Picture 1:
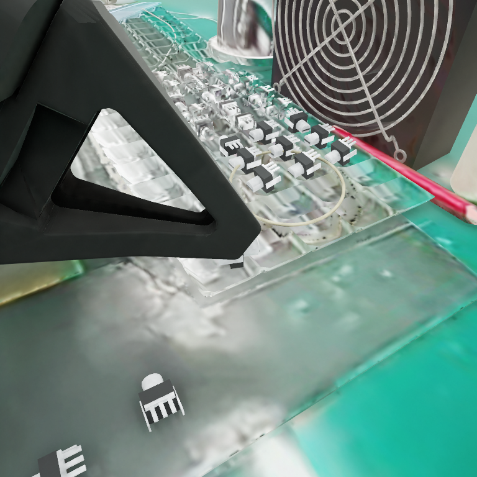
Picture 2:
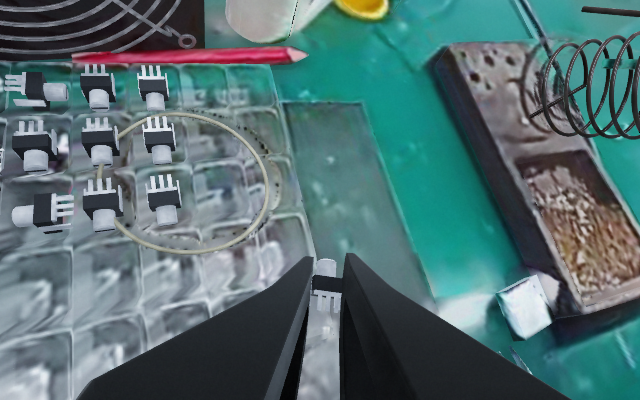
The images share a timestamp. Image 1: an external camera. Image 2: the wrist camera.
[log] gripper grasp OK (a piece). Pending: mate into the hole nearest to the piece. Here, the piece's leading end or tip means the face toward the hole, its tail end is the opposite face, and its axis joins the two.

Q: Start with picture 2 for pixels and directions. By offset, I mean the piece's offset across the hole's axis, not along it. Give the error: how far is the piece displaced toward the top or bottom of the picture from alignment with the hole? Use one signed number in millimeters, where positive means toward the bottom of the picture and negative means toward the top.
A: -3.9 mm
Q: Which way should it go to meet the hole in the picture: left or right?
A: Left
